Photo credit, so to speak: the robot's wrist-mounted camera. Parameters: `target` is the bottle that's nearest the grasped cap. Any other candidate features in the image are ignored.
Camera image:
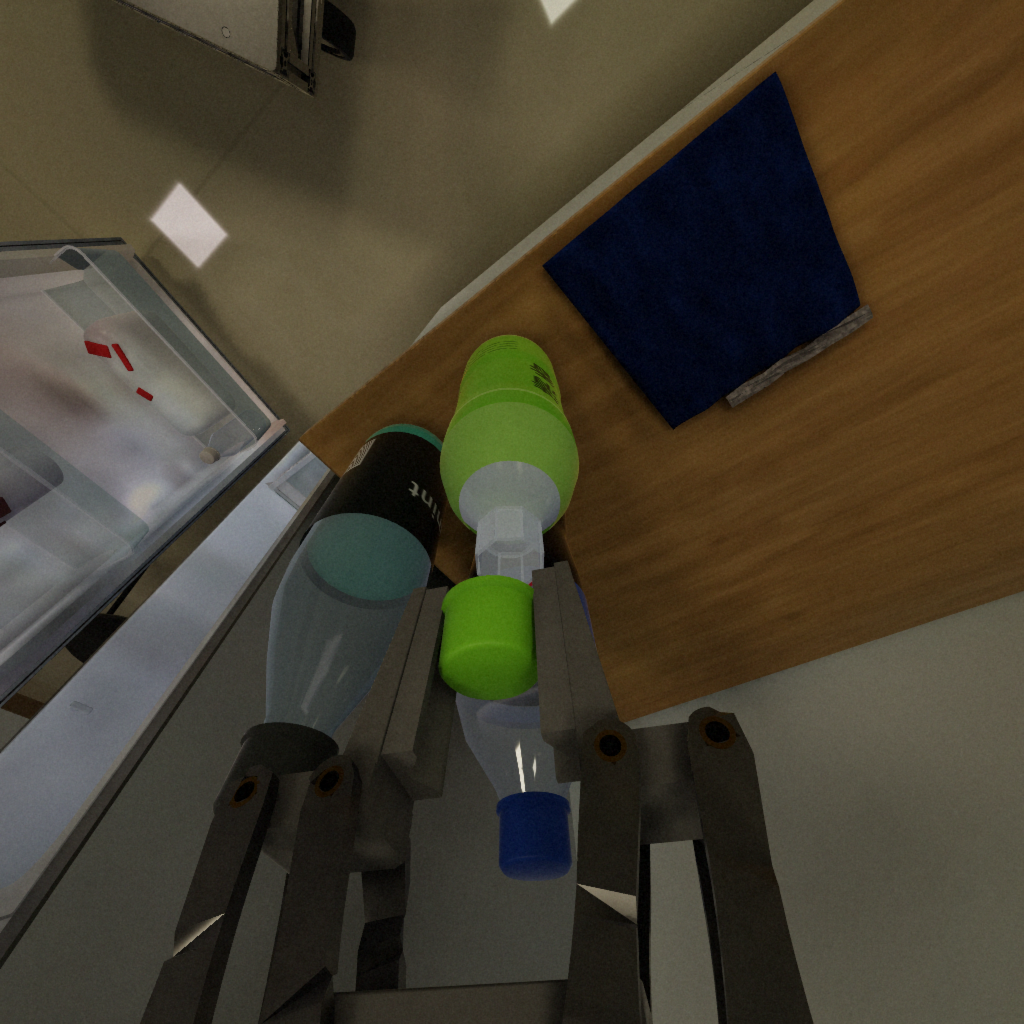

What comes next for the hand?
Shift the grasped cap 6 mm right. Then guide it straight on.
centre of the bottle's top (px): [509, 563]
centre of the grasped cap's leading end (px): [492, 610]
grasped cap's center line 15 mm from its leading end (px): [491, 651]
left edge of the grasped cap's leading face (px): [441, 610]
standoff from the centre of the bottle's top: 22 mm
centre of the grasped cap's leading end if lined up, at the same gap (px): [510, 610]
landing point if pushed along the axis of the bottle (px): [494, 564]
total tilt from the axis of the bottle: 2°
